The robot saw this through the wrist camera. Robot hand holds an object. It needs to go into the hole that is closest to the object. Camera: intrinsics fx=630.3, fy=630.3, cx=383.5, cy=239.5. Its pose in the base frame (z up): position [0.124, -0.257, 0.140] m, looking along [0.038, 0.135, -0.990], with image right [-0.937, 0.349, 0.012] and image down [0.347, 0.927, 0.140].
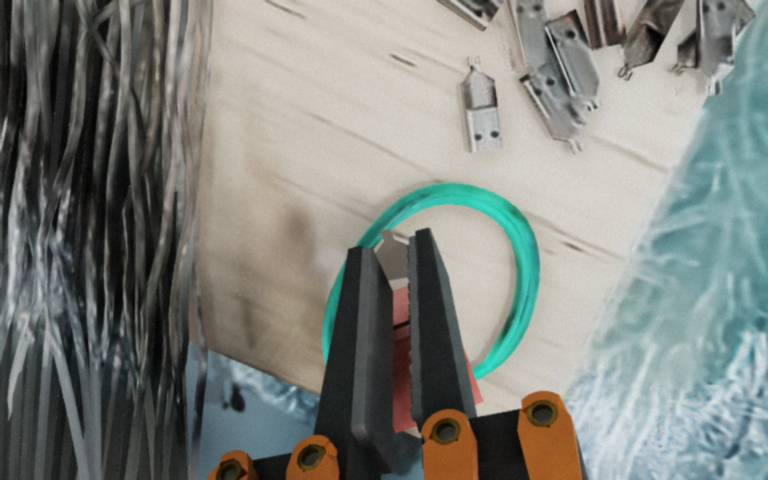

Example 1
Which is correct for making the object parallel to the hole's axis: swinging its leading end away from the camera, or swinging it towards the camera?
Towards

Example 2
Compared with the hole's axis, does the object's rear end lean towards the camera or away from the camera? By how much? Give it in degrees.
Towards, 25°

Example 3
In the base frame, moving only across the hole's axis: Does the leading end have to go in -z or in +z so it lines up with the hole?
-z

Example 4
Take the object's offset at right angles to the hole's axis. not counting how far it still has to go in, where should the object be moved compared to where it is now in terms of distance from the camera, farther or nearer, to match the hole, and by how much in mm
farther, 2 mm

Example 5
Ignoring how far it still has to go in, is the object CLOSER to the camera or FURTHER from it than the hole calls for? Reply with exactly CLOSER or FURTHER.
CLOSER

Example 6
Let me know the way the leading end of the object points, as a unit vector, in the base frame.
[-0.02, 0.90, -0.43]

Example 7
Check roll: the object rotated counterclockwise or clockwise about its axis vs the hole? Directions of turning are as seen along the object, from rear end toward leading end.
Clockwise

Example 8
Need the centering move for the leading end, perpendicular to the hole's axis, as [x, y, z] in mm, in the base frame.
[2.3, 0.0, -2.0]

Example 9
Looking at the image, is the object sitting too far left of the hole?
No

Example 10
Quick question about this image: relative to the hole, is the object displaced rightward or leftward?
It's displaced rightward.

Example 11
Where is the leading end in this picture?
[404, 281]

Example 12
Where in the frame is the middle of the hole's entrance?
[411, 321]

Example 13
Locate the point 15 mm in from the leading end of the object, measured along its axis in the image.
[388, 243]

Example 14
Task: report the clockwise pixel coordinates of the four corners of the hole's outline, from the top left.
[392, 326], [430, 312], [431, 316], [392, 330]

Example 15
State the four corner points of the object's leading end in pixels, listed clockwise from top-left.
[386, 280], [423, 273], [422, 282], [384, 288]

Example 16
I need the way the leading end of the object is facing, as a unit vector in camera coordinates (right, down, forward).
[0.33, 0.77, 0.55]

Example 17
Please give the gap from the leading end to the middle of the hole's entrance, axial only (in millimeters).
13 mm

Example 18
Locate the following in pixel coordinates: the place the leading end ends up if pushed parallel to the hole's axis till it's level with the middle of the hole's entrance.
[419, 320]

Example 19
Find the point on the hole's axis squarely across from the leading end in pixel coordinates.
[397, 282]
